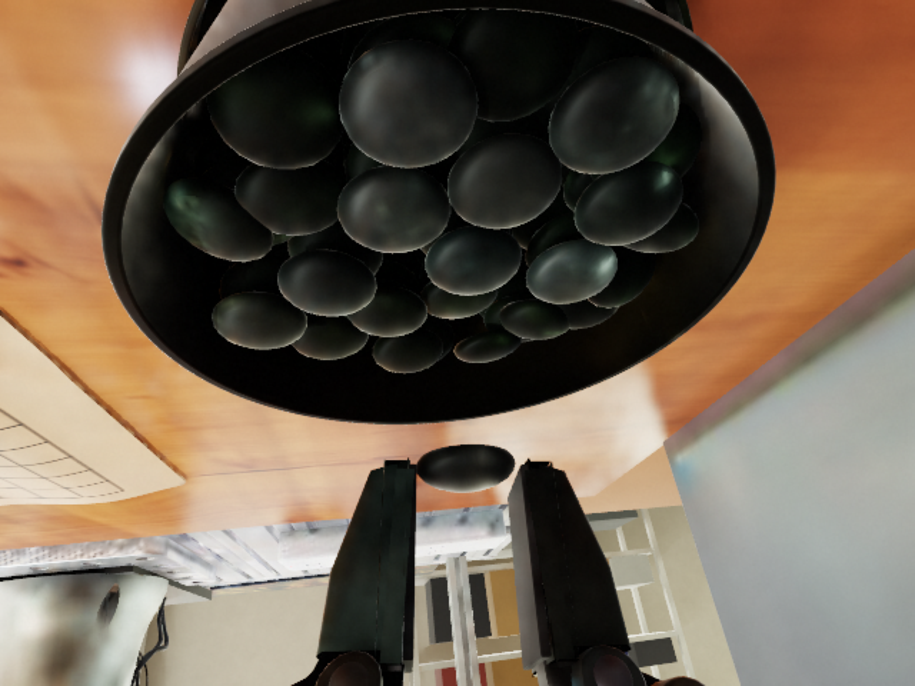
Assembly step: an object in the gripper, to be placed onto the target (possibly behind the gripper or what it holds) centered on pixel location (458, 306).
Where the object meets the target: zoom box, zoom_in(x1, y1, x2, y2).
zoom_in(310, 200, 670, 560)
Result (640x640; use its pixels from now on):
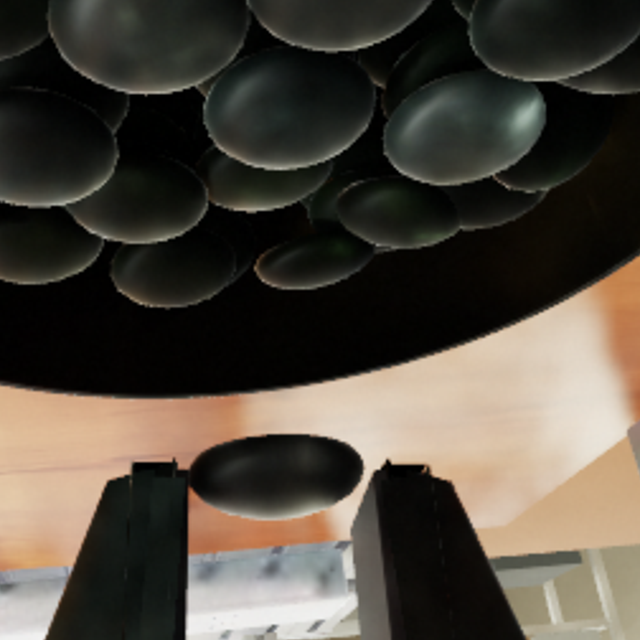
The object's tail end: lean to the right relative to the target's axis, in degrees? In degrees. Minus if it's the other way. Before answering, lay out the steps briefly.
Leading end at [275, 458]
10 mm back along its center line: [280, 542]
If it were straight, that would be at [285, 542]
The difference has a component of 5.4 px to the left
At about 8.65 px/mm, that's 5.4 / 8.65 = 0.6 mm
Its tail end leans asin(0.6 / 10) = 3° that way, so its leading end points to the right
Answer: -3
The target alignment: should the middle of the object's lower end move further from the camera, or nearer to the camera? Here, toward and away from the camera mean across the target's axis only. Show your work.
Leading end at [275, 458], target at [263, 189]
Gap along the axis ≈ 40.4 mm
Pushed straight on, it lands at [241, 183]
Its miss has a component of 8.8 px nearer to the camera
Scale that way ≈ 3.91 px/mm
Offset = 8.8 / 3.91 = 2.3 mm
Answer: Further
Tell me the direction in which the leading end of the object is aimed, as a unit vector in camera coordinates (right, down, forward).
[-0.05, -0.87, 0.50]
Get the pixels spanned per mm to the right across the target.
6.9
